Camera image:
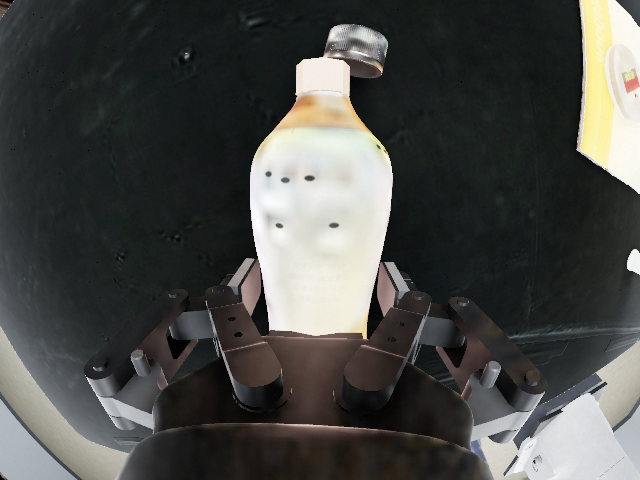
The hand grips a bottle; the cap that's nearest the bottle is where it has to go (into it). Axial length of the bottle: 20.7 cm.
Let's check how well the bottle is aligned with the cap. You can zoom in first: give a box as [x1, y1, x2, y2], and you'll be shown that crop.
[220, 0, 500, 280]
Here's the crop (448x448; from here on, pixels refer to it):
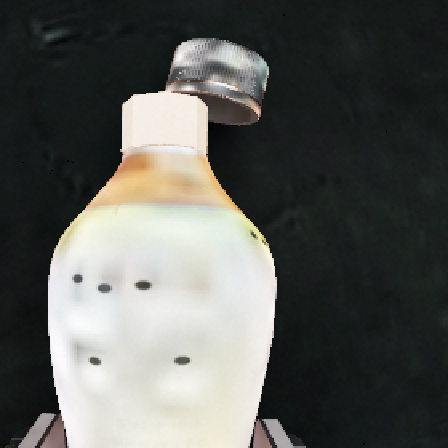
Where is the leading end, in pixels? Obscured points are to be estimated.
[165, 104]
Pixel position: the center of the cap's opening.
[211, 108]
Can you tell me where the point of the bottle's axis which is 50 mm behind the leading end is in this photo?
[161, 266]
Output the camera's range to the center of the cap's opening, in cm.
15.2 cm
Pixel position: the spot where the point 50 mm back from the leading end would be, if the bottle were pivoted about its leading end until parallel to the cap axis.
[129, 262]
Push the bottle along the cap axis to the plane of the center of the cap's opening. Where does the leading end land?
[168, 90]
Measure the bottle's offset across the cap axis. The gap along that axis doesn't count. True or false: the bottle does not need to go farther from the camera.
False
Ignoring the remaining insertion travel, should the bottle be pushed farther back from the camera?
Yes.
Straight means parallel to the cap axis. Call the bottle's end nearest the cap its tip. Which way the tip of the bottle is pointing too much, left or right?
It points too much to the left.
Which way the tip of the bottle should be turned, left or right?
It should be turned to the right.
